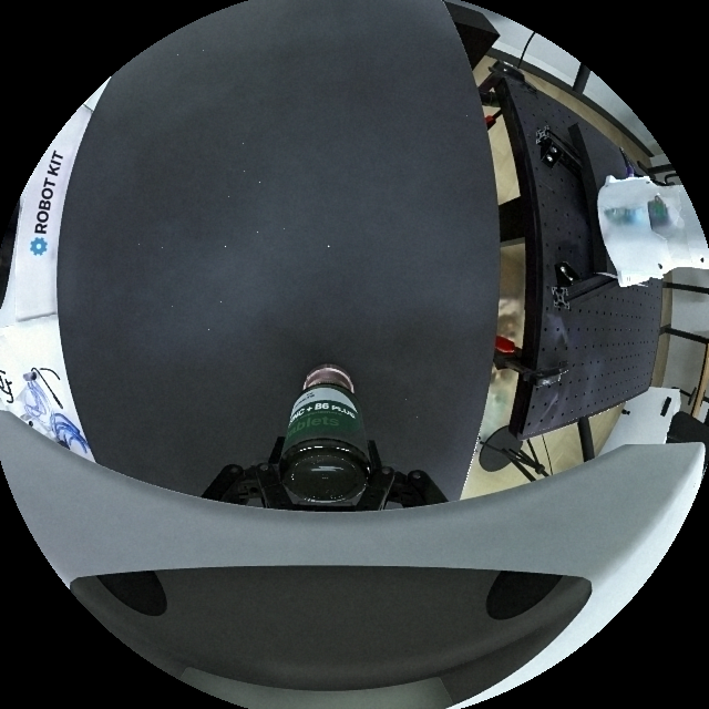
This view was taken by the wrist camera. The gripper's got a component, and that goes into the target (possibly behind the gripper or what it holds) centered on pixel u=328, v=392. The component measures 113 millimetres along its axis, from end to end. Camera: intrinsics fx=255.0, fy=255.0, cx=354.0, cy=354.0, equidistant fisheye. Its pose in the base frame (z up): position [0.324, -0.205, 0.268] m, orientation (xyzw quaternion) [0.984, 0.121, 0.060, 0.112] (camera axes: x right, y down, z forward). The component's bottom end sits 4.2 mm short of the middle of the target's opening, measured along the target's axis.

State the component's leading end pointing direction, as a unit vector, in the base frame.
[-0.01, 0.11, -0.99]
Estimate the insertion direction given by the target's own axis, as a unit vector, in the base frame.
[0.00, 0.00, -1.00]
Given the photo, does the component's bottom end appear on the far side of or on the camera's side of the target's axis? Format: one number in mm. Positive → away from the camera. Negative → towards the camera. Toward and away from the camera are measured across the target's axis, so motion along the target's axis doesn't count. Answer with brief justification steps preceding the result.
Leading end at [327, 397], target at [328, 392]
Gap along the axis ≈ 4.2 mm
Pushed straight in, it lands at [327, 396]
Its miss has a component of 3.7 px away from the camera
Scale that way ≈ 0.88 px/mm
Offset = 3.7 / 0.88 = 4.2 mm
Answer: +4.2
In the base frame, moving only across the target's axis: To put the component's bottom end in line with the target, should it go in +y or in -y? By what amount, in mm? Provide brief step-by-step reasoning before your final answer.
Move right ≈ 0.4 mm, along [0.98, 0.20, 0.00]
Move away from the camera ≈ -4.2 mm, along [0.20, -0.98, 0.00]
y: 0.4 × 0.2 + -4.2 × -0.98 = 4.2 mm
Answer: +y, 4.2 mm
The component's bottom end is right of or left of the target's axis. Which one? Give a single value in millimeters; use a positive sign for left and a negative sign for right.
+0.4
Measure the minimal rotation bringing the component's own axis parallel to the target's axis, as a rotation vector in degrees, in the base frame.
[-6, 0, 0]
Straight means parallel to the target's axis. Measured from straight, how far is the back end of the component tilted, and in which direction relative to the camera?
6°, away from the camera
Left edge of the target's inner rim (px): [304, 391]
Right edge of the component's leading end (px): [350, 398]
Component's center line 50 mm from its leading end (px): [326, 425]
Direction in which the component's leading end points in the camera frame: [-0.07, -0.34, 0.94]
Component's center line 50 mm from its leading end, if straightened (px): [327, 420]
